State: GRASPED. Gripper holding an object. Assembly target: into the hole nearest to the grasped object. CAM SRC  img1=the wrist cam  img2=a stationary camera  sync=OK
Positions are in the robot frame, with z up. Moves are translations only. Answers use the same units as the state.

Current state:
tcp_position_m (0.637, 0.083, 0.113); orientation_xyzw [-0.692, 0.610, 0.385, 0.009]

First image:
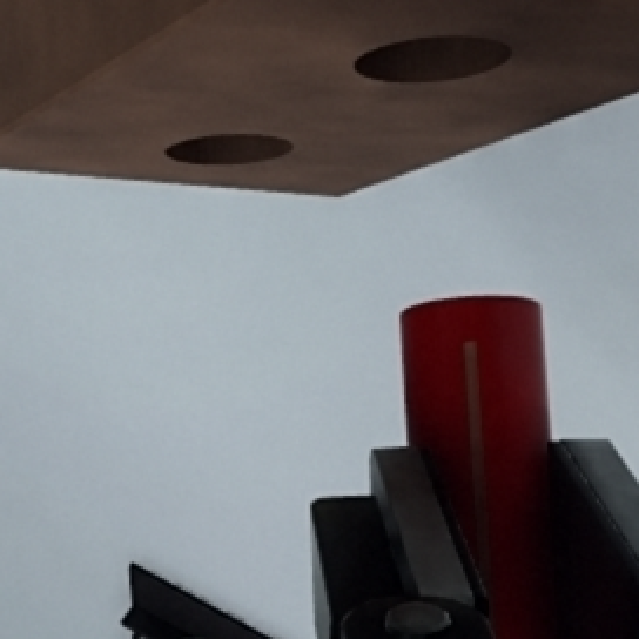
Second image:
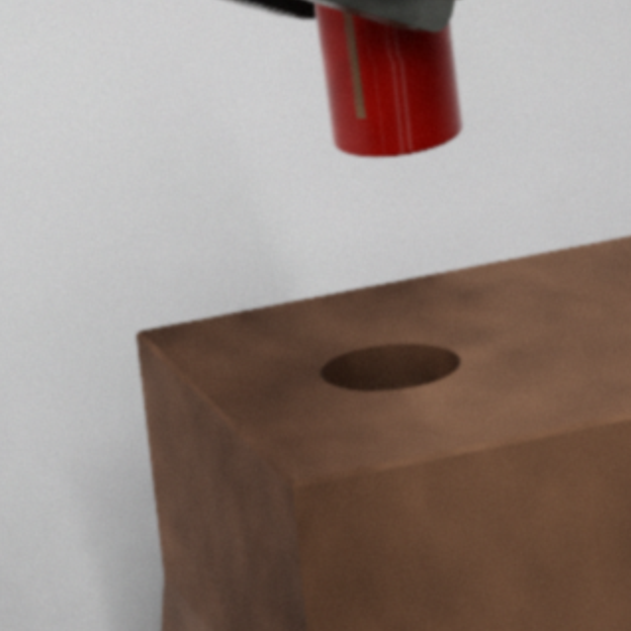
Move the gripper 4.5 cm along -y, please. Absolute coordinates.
(0.637, 0.038, 0.113)
